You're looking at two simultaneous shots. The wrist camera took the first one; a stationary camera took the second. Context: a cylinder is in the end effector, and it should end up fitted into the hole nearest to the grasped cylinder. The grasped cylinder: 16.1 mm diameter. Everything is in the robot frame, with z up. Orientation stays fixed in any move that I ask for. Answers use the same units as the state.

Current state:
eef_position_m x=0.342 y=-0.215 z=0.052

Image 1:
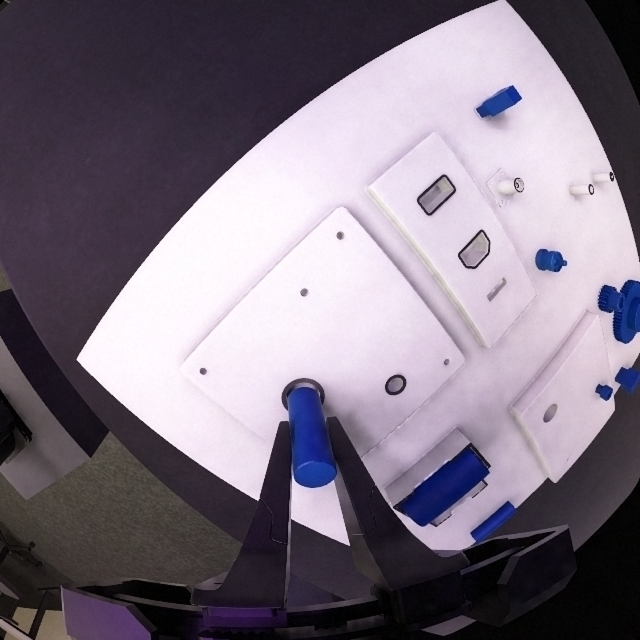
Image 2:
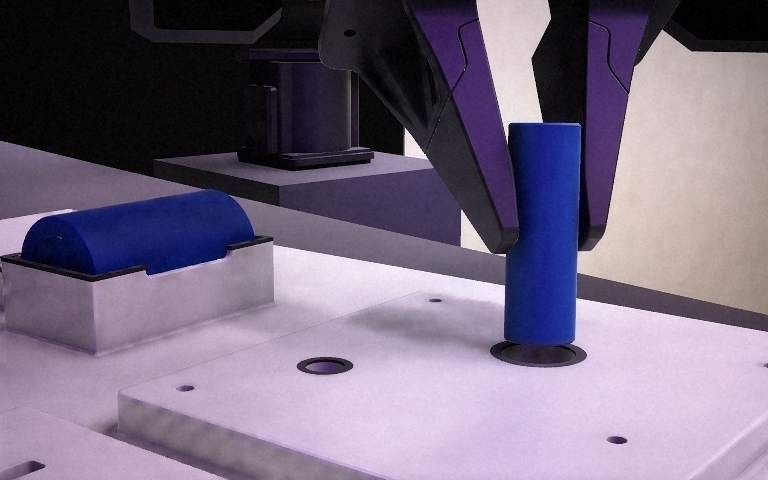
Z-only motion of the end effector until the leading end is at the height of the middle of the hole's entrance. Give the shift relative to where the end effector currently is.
x=0.000 y=0.000 z=-0.003
